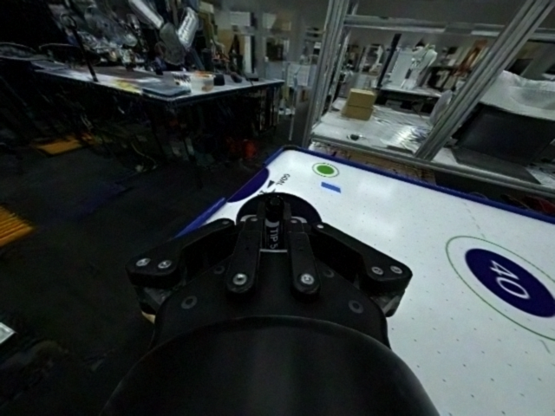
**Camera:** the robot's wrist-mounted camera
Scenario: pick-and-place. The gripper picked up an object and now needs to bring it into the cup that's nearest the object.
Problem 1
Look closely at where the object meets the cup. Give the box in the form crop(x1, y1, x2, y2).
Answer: crop(180, 100, 380, 300)
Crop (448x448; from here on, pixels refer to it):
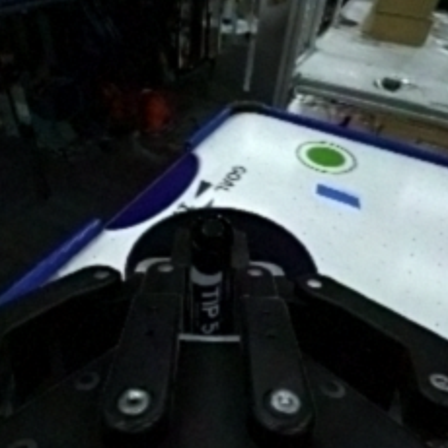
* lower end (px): (209,259)
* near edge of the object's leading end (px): (207,275)
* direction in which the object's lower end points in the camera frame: [-0.06, 0.47, 0.88]
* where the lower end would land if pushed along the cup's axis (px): (208,266)
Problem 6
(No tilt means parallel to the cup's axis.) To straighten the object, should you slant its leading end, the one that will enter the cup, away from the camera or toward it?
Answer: toward
